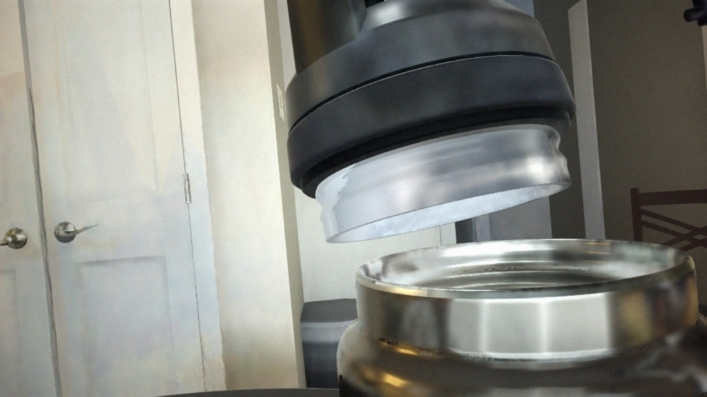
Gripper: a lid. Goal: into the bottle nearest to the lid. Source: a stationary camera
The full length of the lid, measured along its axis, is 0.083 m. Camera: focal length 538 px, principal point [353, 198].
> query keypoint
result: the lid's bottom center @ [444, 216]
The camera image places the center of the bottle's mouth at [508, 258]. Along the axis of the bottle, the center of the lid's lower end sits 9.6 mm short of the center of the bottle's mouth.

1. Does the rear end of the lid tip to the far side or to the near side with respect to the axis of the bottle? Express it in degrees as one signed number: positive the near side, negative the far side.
-8
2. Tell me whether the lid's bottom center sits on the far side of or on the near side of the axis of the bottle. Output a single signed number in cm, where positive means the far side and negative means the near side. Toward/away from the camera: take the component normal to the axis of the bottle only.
1.92
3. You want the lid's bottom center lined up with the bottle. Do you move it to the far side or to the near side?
near side
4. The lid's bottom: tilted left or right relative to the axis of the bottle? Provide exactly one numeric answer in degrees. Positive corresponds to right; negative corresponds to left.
10
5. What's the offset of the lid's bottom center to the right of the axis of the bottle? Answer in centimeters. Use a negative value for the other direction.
-1.51
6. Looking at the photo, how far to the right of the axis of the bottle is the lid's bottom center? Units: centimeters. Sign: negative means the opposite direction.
-1.51
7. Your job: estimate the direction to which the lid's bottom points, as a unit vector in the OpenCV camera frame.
[0.21, 0.97, -0.15]
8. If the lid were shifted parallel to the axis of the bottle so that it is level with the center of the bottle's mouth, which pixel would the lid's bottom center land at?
[447, 250]
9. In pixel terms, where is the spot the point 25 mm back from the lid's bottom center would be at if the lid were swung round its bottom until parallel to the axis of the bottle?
[437, 126]
